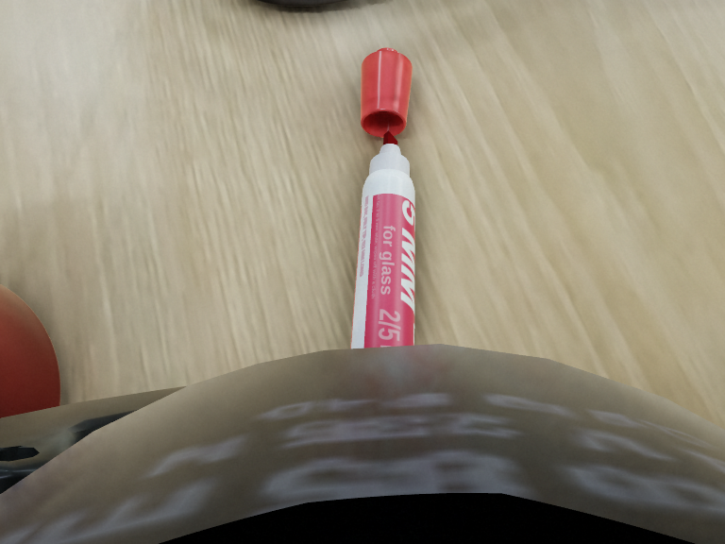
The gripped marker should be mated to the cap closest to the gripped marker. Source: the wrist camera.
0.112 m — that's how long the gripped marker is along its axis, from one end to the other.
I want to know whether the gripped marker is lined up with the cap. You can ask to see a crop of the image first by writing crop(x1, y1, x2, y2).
crop(330, 90, 460, 220)
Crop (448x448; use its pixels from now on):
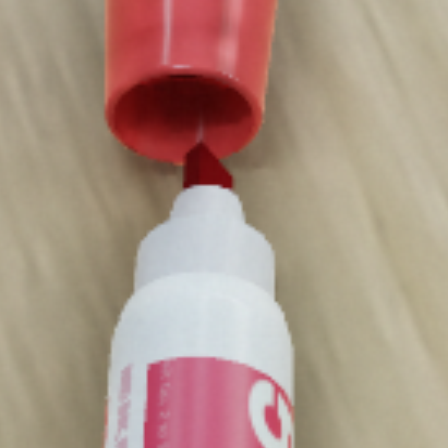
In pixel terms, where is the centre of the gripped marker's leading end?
[203, 152]
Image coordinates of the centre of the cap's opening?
[182, 118]
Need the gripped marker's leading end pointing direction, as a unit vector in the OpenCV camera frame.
[0.05, -0.86, 0.51]
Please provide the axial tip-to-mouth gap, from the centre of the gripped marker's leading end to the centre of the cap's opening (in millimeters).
2 mm
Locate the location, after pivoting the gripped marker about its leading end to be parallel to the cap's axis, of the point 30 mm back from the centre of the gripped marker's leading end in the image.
[187, 422]
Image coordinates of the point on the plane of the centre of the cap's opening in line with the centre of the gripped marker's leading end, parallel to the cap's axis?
[203, 137]
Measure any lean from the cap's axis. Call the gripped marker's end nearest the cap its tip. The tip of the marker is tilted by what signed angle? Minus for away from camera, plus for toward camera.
-6.2°
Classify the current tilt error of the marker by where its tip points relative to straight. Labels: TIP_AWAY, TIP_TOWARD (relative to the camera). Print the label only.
TIP_AWAY
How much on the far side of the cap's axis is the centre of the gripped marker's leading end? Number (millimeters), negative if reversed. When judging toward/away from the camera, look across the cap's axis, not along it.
3
